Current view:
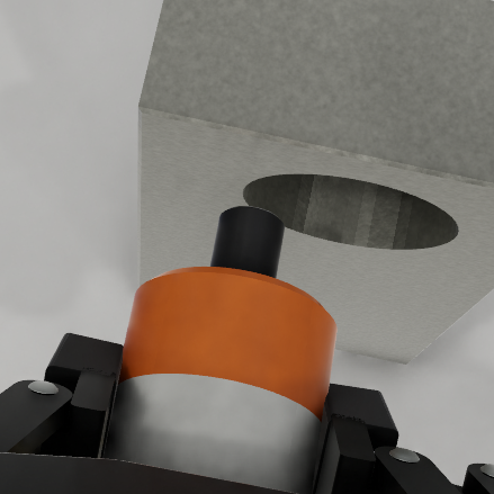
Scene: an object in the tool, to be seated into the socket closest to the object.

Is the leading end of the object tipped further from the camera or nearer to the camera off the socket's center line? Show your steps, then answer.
If it were straight, the object would be seen about 74° from end-on
It's seen about 64° from end-on
Its rear end leans 74 - 64 = 10° nearer to the camera, so its leading end points further from the camera
Answer: further
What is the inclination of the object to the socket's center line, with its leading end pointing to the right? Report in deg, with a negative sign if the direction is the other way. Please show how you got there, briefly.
Leading end at (252, 219)
30 mm back along its center line: (214, 428)
If it were straight, that would be at (206, 435)
The difference has a component of 7.6 px to the right
At about 7.78 px/mm, that's 7.6 / 7.78 = 1.0 mm
Its rear end leans asin(1.0 / 30) = 2° that way, so its leading end points to the left
Answer: -2
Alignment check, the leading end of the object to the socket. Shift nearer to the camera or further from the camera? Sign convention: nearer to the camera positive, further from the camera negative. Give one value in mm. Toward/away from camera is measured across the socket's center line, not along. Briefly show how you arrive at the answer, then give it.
Leading end at (252, 219), socket at (349, 214)
Gap along the axis ≈ 9.2 mm
Pushed straight in, it lands at (265, 156)
Its miss has a component of 39.9 px nearer to the camera
Scale that way ≈ 2.18 px/mm
Offset = 39.9 / 2.18 = 18.3 mm
Answer: -18.3
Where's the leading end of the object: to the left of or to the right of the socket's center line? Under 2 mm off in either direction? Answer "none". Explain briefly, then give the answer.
Leading end at (252, 219), socket at (349, 214)
Gap along the axis ≈ 9.2 mm
Pushed straight in, it lands at (265, 156)
Its miss has a component of 92.8 px to the left
Scale that way ≈ 6.99 px/mm
Offset = 92.8 / 6.99 = 13.3 mm
Answer: left
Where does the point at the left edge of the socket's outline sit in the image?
(242, 192)
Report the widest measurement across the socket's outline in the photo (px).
219
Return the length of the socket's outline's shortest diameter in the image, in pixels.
65
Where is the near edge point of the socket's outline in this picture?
(359, 180)
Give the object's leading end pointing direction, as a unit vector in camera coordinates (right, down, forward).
[0.18, -0.89, 0.41]
